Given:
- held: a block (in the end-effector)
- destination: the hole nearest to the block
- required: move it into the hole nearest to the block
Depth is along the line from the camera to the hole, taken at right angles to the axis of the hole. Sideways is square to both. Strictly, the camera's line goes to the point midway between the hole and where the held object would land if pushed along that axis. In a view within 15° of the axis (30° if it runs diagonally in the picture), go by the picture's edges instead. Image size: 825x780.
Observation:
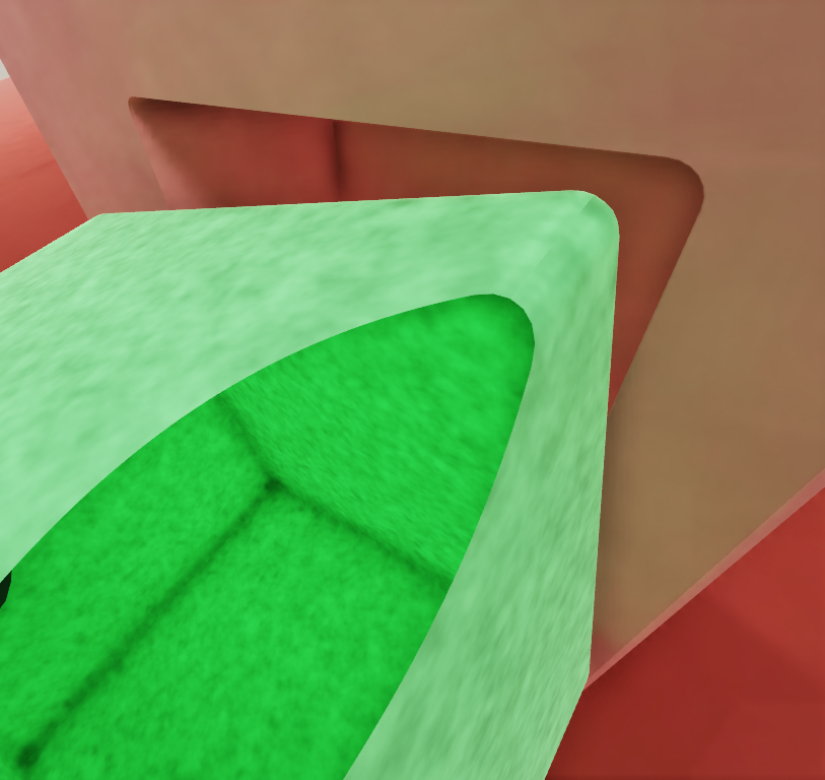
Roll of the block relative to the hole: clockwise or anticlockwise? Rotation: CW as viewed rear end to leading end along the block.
anticlockwise
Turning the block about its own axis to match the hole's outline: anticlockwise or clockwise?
clockwise
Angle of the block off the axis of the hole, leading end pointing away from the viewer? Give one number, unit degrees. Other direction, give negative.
1
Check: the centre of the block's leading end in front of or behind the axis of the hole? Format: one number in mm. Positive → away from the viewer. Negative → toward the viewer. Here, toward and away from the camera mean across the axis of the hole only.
0
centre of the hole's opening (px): [337, 366]
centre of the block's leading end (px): [339, 427]
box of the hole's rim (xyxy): [122, 95, 721, 601]
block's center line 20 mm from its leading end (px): [220, 560]
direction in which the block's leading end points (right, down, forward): [0.64, -0.65, 0.41]
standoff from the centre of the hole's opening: 6 mm
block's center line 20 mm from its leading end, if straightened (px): [211, 551]
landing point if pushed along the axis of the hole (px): [368, 398]
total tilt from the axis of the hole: 4°
